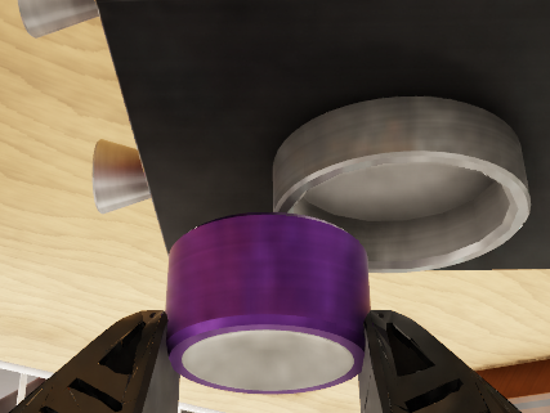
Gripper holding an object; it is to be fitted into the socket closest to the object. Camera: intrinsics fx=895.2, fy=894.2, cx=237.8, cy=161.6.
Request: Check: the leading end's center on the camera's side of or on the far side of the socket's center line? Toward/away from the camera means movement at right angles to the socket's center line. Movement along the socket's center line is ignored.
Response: Far side
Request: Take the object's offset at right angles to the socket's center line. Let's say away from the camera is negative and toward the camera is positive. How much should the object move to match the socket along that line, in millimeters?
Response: +0.7 mm
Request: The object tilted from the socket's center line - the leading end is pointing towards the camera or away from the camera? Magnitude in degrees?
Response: Away, 1°
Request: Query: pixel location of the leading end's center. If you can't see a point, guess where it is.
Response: (267, 257)
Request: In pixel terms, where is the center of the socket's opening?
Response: (399, 220)
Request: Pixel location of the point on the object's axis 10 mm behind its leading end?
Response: (267, 362)
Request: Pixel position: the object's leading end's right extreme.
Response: (367, 254)
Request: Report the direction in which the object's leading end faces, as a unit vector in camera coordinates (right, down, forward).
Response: [0.02, -0.84, 0.54]
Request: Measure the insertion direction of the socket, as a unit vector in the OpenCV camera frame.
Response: [0.02, -0.85, 0.53]
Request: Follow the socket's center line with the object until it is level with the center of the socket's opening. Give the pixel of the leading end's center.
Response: (267, 228)
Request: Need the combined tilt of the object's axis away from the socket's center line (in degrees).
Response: 1°
